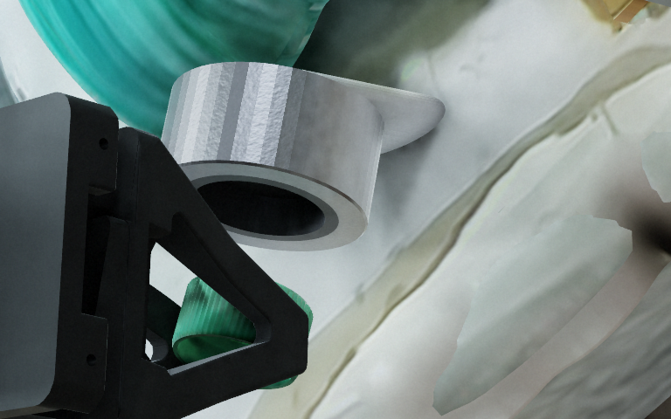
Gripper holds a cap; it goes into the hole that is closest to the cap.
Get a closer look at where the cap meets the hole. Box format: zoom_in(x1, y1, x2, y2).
zoom_in(100, 50, 410, 360)
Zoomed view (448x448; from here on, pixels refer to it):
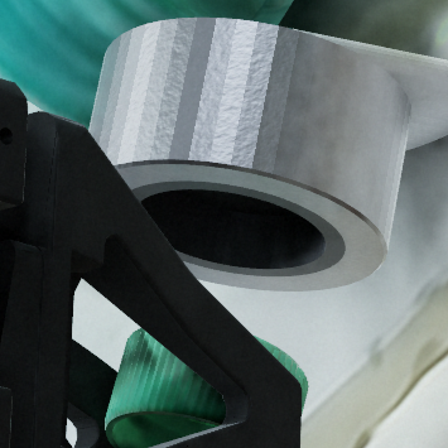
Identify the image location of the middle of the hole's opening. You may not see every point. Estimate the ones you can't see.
(230, 230)
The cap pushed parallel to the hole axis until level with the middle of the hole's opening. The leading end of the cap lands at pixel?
(242, 236)
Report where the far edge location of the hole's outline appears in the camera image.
(223, 264)
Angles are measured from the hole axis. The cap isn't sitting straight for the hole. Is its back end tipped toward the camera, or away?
Toward
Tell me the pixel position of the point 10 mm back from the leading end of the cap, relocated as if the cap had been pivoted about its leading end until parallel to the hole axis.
(208, 416)
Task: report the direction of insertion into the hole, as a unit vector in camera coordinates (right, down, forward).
[0.17, -0.91, 0.37]
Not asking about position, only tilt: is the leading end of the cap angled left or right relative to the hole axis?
Right
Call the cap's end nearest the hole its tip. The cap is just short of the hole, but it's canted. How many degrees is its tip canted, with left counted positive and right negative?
-4°
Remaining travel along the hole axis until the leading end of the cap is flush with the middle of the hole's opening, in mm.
22.9 mm
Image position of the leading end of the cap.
(218, 360)
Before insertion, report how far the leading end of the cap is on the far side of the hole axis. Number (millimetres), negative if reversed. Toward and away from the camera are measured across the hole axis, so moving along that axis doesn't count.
1.8
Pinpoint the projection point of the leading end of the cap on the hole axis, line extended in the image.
(206, 354)
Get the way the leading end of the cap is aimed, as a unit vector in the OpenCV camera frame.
[0.22, -0.88, 0.43]
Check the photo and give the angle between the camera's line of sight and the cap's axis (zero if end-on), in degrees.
67
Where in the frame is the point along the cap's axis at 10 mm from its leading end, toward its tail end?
(204, 414)
